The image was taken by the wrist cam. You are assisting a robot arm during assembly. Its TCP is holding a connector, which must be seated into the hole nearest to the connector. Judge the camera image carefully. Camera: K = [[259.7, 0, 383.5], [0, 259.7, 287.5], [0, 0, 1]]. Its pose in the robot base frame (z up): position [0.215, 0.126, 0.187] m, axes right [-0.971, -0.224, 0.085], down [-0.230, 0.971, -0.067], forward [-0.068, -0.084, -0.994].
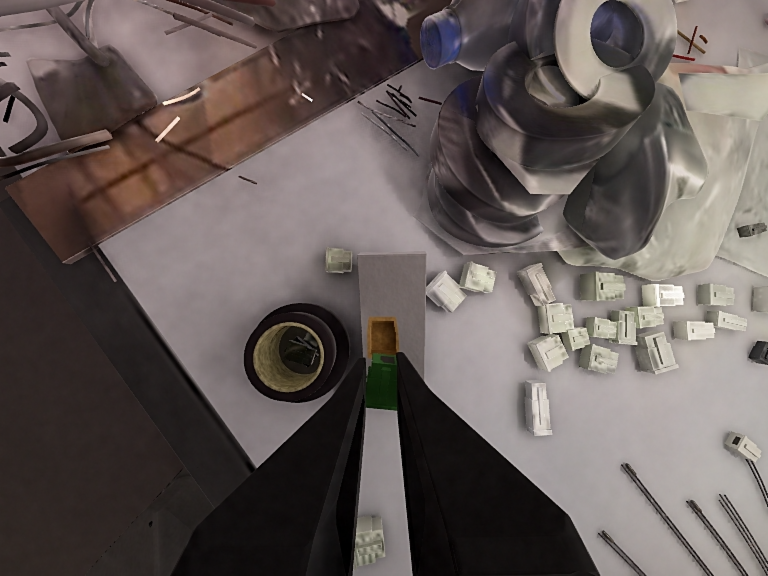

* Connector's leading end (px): [383, 374]
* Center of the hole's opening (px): [382, 338]
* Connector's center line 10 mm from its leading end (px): [383, 389]
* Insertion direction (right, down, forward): [0.08, -0.26, 0.96]
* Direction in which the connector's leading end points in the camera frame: [-0.01, -0.28, 0.96]
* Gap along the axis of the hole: 36 mm
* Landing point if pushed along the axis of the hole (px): [388, 338]
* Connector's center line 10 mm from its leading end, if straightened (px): [381, 388]
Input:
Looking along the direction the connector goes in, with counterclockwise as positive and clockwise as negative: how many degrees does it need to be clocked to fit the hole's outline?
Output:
9°
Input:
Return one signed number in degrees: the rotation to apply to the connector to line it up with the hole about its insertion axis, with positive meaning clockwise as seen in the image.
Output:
-9
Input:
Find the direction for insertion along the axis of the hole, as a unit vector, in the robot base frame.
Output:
[-0.08, -0.35, -0.93]
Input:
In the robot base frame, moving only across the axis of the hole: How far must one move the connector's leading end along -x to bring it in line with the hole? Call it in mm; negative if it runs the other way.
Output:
-3
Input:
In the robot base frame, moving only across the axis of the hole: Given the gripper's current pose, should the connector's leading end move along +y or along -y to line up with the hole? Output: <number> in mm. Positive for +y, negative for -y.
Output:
1
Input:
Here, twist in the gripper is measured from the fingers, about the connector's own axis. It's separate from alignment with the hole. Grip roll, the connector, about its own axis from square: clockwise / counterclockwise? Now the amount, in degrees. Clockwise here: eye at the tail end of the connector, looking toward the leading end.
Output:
Clockwise, 8 deg
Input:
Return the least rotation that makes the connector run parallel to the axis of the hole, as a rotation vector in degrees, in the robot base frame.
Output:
[0, 5, -2]
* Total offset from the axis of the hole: 3 mm
